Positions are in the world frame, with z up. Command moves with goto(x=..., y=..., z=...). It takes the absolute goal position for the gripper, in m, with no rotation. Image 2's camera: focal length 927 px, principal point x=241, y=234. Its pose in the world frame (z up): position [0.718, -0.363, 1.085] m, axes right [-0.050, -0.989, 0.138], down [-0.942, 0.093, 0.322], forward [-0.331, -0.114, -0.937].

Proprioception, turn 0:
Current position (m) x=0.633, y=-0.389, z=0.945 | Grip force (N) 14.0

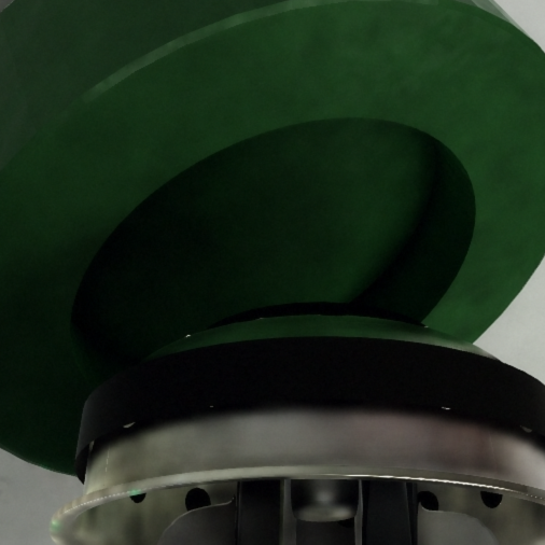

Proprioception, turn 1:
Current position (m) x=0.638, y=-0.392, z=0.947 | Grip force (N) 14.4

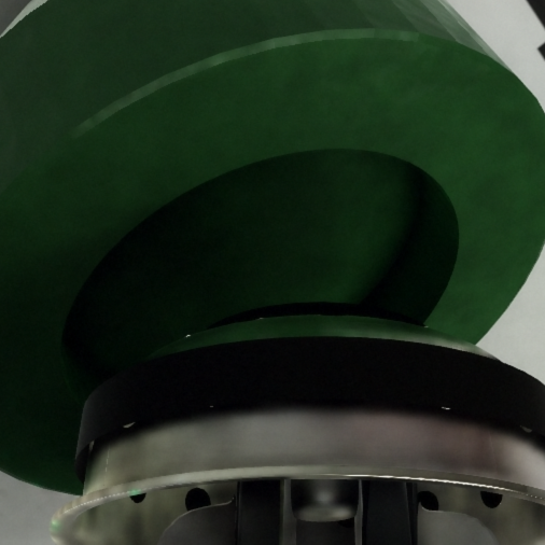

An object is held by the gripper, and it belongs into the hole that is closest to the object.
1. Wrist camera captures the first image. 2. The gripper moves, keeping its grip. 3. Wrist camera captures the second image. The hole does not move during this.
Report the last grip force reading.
14.4 N
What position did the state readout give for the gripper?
x=0.638, y=-0.392, z=0.947
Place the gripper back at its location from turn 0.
goto(x=0.633, y=-0.389, z=0.945)
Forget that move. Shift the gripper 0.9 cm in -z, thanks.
goto(x=0.638, y=-0.392, z=0.938)
